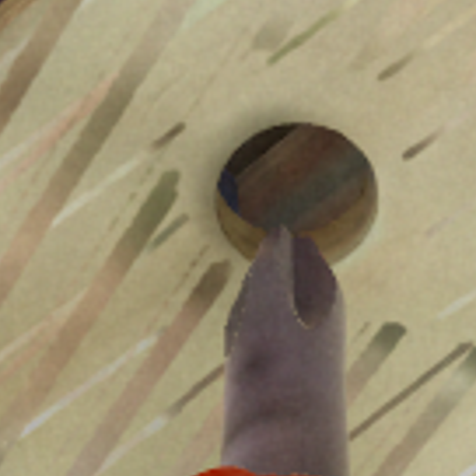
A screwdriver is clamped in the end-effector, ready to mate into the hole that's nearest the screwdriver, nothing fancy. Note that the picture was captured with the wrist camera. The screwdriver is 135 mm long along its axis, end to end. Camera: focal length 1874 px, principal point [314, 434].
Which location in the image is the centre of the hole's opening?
[297, 200]

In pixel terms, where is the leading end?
[286, 249]

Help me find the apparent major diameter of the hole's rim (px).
161 px

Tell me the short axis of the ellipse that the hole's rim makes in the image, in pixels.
148 px

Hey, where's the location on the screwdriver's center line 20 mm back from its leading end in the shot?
[285, 357]

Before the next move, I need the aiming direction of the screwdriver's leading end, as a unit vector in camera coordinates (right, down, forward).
[-0.01, -0.52, 0.86]

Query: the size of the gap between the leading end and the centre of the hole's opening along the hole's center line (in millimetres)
5 mm

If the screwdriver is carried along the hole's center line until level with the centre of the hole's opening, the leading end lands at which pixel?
[282, 225]

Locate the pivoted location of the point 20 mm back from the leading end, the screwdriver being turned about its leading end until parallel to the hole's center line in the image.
[301, 351]

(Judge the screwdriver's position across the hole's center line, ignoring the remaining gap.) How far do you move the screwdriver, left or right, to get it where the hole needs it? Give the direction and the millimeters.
2 mm right

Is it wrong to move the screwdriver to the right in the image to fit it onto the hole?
No

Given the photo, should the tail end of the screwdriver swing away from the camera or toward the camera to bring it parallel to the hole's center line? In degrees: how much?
Toward, 1°

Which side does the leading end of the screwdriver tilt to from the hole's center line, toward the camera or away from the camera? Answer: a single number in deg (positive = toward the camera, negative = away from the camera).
1

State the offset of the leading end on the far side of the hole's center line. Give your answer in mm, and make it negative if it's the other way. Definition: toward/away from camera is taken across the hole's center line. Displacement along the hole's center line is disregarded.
2

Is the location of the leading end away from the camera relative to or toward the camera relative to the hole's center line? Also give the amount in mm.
Away, 2 mm

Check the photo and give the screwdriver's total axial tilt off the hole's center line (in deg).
4°
